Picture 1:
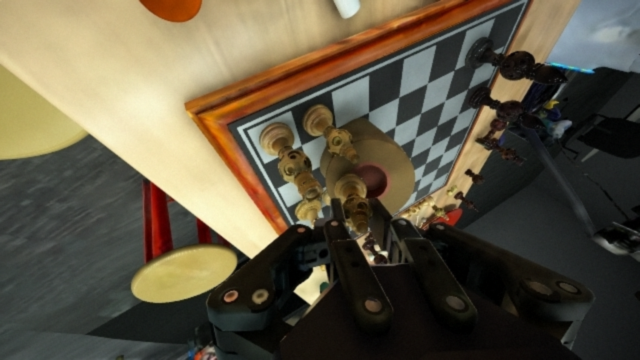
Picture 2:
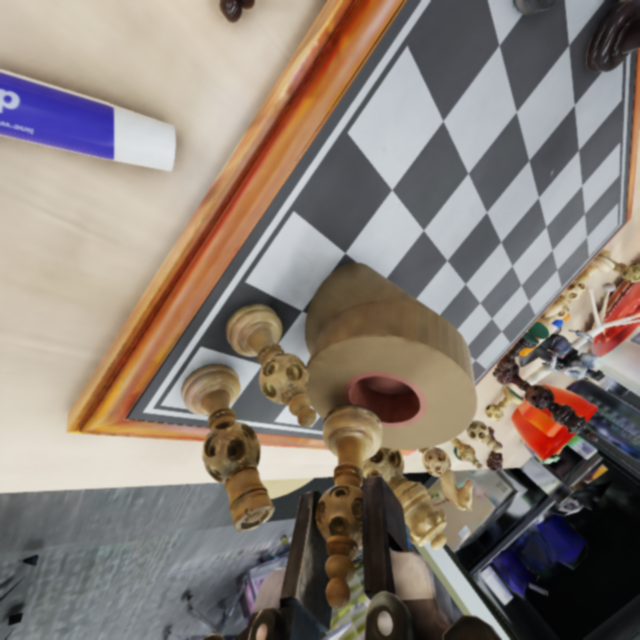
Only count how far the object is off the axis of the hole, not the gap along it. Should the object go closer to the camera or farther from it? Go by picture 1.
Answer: Closer

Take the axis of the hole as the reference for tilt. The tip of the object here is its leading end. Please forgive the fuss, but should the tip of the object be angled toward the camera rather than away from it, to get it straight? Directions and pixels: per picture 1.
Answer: Yes

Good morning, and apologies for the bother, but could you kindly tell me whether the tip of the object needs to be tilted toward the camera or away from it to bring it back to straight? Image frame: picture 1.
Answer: Toward

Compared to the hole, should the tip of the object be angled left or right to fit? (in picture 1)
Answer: Right.

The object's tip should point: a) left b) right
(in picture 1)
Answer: b

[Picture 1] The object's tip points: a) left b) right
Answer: a

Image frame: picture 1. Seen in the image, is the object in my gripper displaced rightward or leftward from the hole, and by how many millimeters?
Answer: Leftward, 16.4 mm

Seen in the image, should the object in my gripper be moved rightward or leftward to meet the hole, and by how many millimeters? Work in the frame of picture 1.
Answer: Rightward, 16.4 mm

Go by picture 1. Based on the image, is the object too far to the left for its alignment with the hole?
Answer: Yes
